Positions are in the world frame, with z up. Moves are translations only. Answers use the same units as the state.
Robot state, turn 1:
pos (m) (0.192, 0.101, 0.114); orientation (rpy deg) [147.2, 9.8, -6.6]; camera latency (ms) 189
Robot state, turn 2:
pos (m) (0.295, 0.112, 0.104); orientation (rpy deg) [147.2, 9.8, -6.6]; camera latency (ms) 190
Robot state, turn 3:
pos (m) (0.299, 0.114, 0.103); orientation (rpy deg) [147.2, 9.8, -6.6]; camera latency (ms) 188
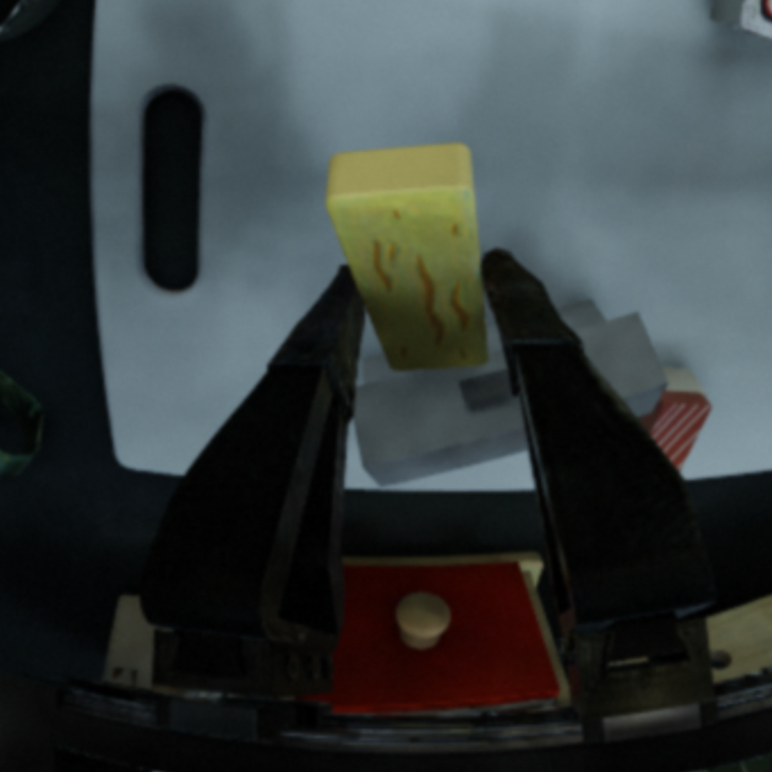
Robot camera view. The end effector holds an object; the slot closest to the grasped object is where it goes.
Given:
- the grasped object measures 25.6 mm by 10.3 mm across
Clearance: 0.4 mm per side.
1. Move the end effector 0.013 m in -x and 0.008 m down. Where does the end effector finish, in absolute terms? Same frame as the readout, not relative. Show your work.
Now at (0.299, 0.114, 0.103)
Move by (-0.013, 0.000, -0.008)
x: 0.299 - 0.013 = 0.286
y: 0.114 + 0.000 = 0.114
z: 0.103 - 0.008 = 0.095
So: (0.286, 0.114, 0.095)
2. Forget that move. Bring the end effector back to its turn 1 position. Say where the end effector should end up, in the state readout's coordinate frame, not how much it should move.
(0.192, 0.101, 0.114)
